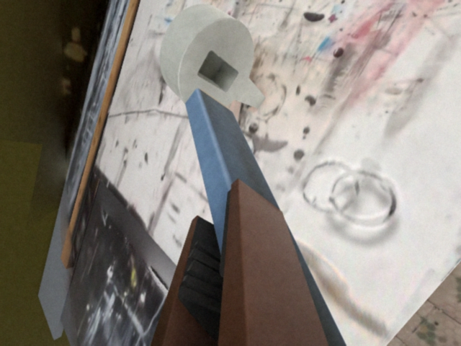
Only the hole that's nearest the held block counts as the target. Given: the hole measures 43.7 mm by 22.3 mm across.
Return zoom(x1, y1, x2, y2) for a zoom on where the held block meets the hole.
zoom(70, 0, 340, 270)
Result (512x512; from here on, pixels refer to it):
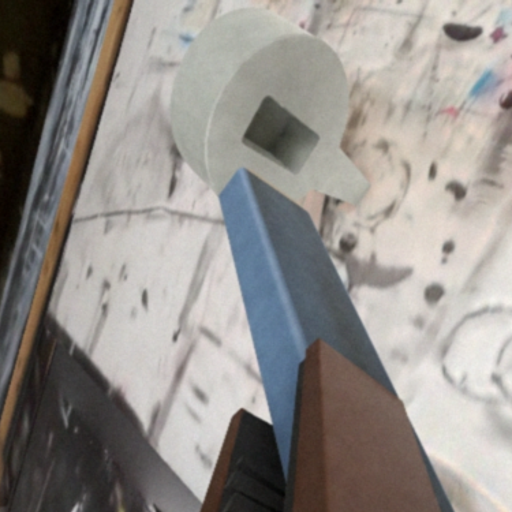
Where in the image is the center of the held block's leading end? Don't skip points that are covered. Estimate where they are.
[264, 200]
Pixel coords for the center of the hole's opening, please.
[283, 139]
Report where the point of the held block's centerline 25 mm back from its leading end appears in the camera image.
[277, 235]
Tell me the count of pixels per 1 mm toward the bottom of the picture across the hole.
2.2
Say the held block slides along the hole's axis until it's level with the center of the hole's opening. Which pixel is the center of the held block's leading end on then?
[230, 168]
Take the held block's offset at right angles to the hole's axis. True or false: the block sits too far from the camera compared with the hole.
False
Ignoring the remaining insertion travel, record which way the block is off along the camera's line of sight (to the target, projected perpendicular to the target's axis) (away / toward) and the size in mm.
Toward, 16.3 mm
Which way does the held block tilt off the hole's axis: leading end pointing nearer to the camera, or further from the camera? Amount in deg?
20 degrees further
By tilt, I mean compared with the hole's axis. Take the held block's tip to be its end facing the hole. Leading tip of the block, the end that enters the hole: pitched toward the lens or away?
Away
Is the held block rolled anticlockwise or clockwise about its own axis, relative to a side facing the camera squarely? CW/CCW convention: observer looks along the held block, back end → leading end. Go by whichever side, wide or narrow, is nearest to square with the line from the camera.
anticlockwise
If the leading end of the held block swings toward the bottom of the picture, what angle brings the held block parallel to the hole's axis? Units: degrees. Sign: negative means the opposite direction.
12
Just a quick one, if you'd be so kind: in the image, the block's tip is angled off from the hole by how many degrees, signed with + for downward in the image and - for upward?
-12°
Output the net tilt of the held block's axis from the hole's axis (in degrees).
23
